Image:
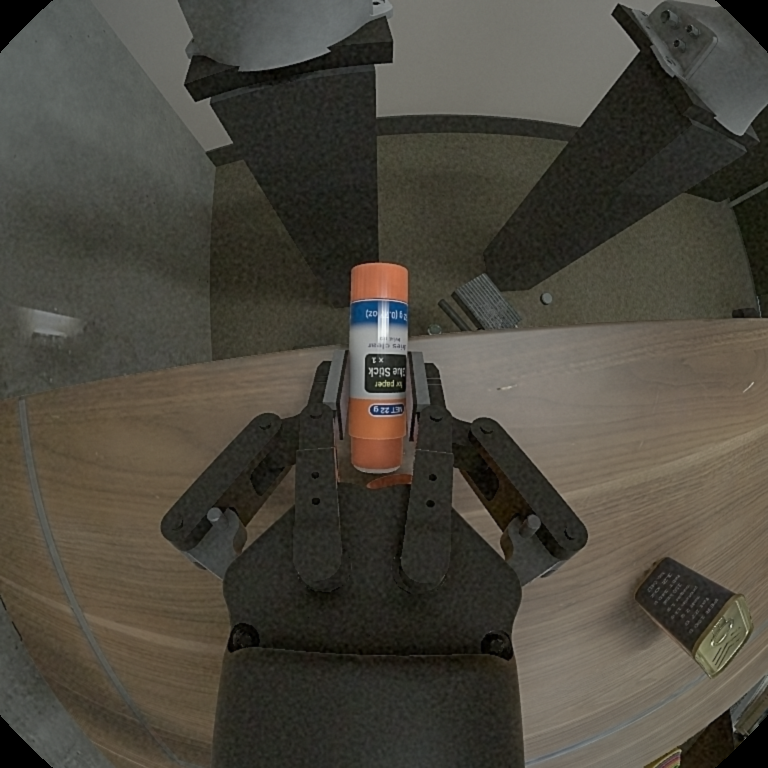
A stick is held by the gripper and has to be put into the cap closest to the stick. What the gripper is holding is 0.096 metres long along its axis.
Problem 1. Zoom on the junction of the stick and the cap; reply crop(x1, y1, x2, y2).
crop(260, 280, 530, 550)
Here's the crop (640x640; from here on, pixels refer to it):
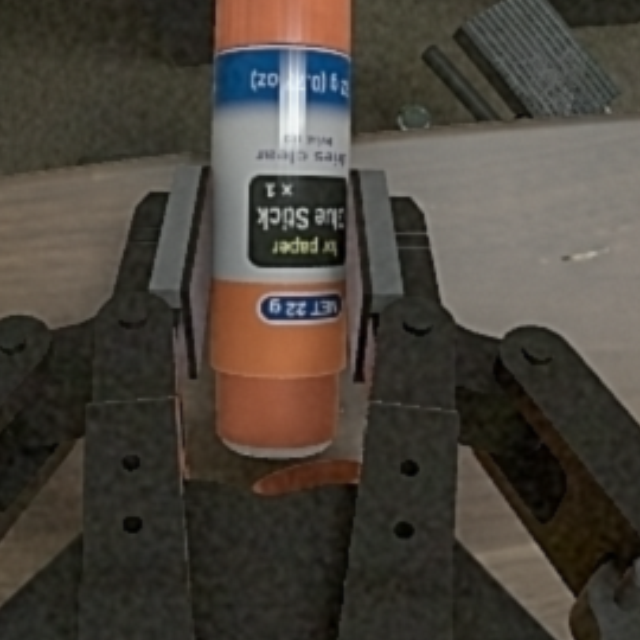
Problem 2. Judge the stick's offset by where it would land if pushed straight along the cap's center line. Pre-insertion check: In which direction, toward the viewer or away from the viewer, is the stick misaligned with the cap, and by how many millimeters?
Toward the viewer, 16.7 mm
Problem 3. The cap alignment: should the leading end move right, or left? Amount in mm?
5.8 mm right
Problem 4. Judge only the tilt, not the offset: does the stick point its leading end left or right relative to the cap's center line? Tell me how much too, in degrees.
11 degrees left
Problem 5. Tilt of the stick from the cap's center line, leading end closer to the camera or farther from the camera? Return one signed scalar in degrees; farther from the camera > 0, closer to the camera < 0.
4
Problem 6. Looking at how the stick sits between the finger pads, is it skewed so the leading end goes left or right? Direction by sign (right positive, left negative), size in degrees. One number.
0
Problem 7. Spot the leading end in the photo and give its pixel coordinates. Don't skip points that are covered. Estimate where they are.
[276, 443]
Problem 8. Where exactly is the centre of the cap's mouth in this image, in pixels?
[311, 477]
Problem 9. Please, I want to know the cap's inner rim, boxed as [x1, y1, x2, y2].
[257, 460, 364, 495]
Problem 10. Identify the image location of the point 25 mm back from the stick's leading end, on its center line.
[278, 324]
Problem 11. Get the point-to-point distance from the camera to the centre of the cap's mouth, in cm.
19.2 cm
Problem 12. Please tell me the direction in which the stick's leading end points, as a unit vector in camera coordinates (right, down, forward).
[-0.01, 1.00, 0.05]
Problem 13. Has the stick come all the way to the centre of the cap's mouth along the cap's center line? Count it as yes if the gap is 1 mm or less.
No
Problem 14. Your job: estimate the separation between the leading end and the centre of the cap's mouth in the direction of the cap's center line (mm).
13.5
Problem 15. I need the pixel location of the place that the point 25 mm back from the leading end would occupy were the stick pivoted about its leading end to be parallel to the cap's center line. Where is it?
[253, 325]
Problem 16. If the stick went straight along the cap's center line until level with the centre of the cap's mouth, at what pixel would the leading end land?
[289, 503]
